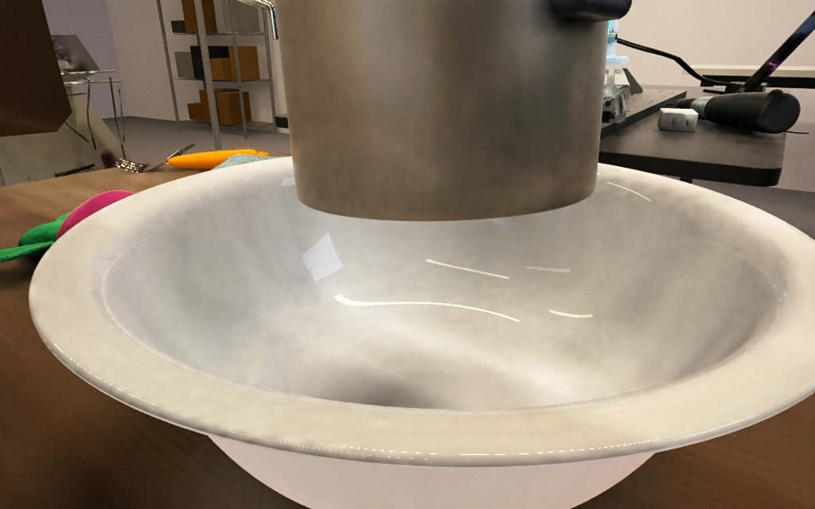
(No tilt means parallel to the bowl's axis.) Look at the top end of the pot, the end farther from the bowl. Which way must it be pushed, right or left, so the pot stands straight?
Right
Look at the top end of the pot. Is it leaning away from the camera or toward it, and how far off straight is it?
Away from the camera, 5 degrees
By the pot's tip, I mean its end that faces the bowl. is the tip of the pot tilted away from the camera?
no
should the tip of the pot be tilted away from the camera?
yes
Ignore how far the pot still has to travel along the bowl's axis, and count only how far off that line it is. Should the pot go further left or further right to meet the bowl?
left
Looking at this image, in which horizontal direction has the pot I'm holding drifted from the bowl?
To the right.
